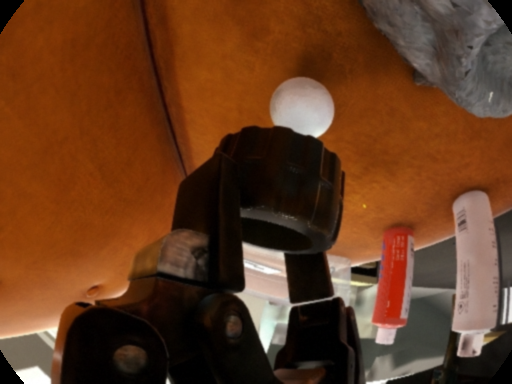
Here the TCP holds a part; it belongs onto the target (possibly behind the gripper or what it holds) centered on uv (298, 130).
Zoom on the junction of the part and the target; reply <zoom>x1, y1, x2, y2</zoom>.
<zoom>230, 70, 410, 250</zoom>
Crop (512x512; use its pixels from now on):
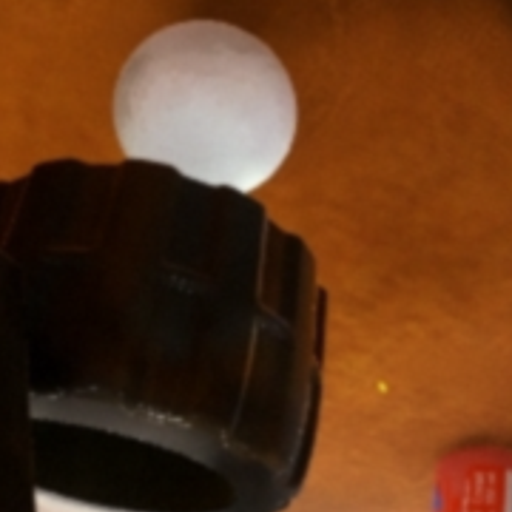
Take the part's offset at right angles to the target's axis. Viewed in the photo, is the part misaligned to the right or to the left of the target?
Left
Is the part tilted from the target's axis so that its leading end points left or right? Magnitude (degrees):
0°
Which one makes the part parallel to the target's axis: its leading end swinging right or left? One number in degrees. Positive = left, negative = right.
0
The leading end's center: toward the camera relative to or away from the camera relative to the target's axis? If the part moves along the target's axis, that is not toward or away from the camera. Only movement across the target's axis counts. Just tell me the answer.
away
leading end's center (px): (137, 290)
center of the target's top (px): (194, 171)
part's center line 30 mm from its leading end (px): (96, 463)
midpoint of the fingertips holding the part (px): (95, 375)
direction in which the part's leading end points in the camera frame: [0.24, -0.87, 0.44]
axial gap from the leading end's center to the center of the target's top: 25.4 mm
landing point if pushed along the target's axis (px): (162, 181)
